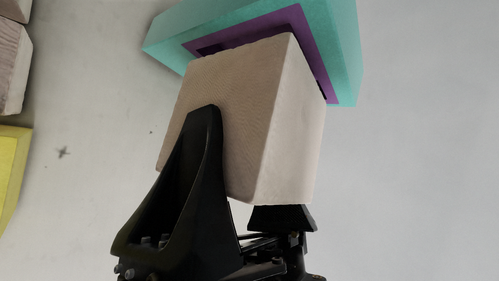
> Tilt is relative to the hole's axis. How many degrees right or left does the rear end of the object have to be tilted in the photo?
4° left.
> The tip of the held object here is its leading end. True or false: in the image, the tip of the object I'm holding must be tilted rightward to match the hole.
True
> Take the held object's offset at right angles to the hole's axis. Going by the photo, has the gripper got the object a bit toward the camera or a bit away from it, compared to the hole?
A bit toward the camera, 5.9 mm.
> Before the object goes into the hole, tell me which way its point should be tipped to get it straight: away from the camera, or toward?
Toward
